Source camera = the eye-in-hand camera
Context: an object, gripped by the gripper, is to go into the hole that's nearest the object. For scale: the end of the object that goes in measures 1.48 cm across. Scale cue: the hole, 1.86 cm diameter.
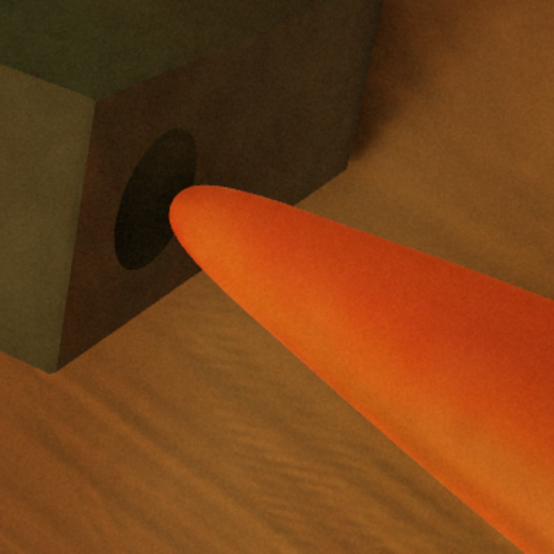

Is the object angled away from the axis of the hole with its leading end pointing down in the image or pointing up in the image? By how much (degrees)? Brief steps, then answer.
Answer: Leading end at (174, 200)
30 mm back along its center line: (398, 333)
If it were straight, that would be at (414, 295)
The difference has a component of 41.1 px down in the image
At about 9.45 px/mm, that's 41.1 / 9.45 = 4.3 mm
Its tail end leans asin(4.3 / 30) = 8° that way, so its leading end points up in the image
So: 8° up
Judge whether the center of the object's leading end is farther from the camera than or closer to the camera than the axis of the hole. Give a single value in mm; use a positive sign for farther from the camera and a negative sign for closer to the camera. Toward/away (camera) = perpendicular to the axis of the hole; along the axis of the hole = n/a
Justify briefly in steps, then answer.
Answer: Leading end at (174, 200), hole at (157, 199)
Gap along the axis ≈ 7.1 mm
Pushed straight in, it lands at (122, 180)
Its miss has a component of 39.5 px closer to the camera
Scale that way ≈ 3.66 px/mm
Offset = 39.5 / 3.66 = 10.8 mm
So: -10.8
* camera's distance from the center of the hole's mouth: 16.6 cm
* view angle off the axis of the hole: 65°
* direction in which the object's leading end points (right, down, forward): [-0.83, -0.45, 0.33]
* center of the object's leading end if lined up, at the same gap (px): (207, 219)
